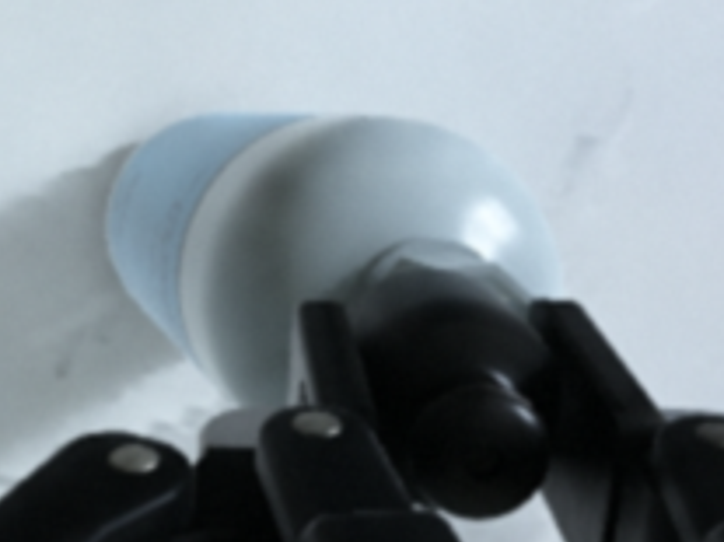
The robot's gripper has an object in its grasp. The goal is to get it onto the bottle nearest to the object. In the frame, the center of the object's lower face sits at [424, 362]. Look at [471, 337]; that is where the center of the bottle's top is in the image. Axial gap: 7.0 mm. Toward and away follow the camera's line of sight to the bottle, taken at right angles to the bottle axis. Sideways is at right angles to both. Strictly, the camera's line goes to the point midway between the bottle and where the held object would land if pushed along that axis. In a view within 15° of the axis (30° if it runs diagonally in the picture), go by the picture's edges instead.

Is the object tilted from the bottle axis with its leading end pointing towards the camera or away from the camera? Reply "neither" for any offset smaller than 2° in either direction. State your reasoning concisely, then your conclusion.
Leading end at [424, 362]
30 mm back along its center line: [472, 441]
If it were straight, that would be at [519, 413]
The difference has a component of 26.6 px towards the camera
At about 7.96 px/mm, that's 26.6 / 7.96 = 3.3 mm
Its rear end leans asin(3.3 / 30) = 6° that way, so its leading end points away from the camera
Answer: away
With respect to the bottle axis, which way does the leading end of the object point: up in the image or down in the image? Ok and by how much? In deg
10° up
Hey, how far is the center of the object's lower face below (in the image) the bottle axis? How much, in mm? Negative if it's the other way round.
6.1
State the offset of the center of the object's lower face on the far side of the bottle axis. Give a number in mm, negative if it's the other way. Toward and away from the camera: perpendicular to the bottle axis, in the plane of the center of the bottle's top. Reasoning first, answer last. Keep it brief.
Leading end at [424, 362], bottle at [471, 337]
Gap along the axis ≈ 7.0 mm
Pushed straight on, it lands at [407, 353]
Its miss has a component of 50.4 px towards the camera
Scale that way ≈ 6.45 px/mm
Offset = 50.4 / 6.45 = 7.8 mm
Answer: -7.8
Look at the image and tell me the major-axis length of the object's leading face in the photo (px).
201
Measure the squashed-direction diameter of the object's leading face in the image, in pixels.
187
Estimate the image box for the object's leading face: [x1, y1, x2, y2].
[325, 266, 524, 454]
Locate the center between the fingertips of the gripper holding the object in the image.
[428, 363]
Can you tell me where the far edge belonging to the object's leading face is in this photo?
[510, 406]
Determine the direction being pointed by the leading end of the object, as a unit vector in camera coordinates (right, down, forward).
[0.02, -0.23, 0.97]
